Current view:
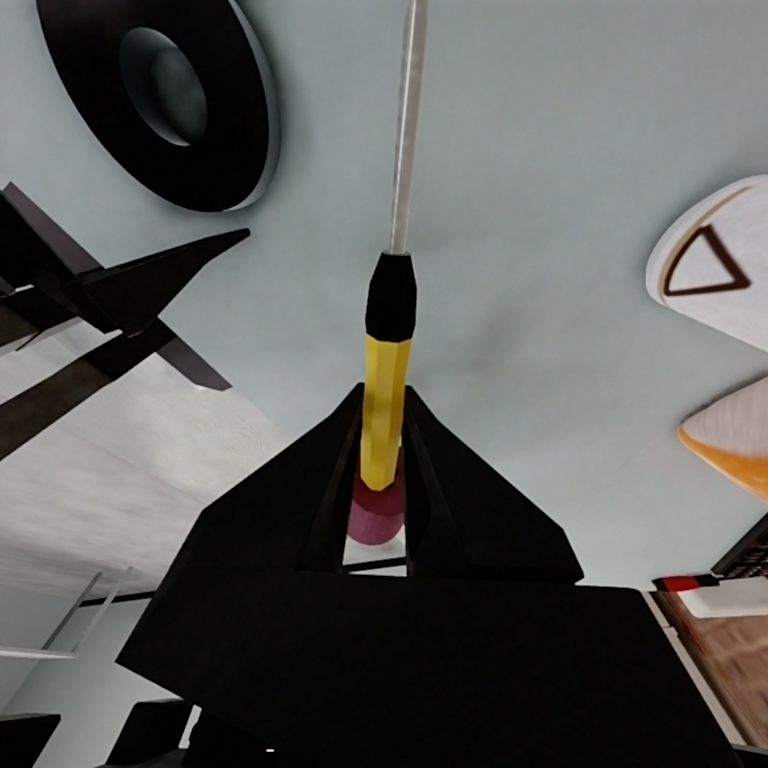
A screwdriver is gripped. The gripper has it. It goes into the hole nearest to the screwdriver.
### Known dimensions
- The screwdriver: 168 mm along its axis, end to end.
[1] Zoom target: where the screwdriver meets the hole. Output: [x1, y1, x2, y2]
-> [280, 390, 440, 550]
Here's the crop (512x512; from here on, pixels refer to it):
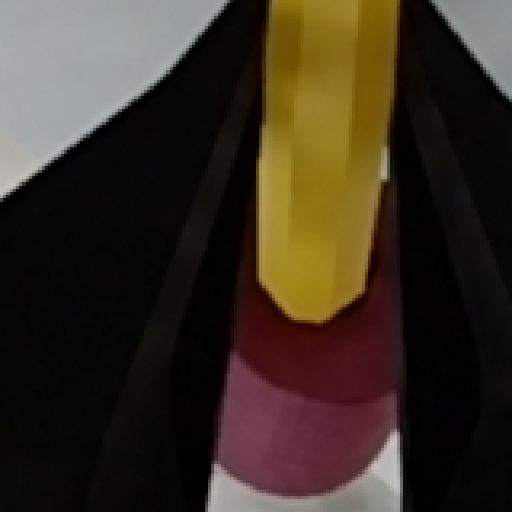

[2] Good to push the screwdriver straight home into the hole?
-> Not yet. Swing the screwdriver's rear end 8 deg right, pivoting on its leading end. Move the screwdriver 2 mm right and 8 mm farther from the camera. Then guide it straight in.
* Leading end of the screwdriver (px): (311, 291)
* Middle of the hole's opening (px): (331, 266)
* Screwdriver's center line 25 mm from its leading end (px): (318, 208)
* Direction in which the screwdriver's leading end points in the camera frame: [-0.06, 0.78, 0.62]
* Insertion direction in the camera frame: [-0.20, 0.76, 0.62]
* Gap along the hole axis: 2 mm
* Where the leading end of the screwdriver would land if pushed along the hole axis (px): (309, 296)
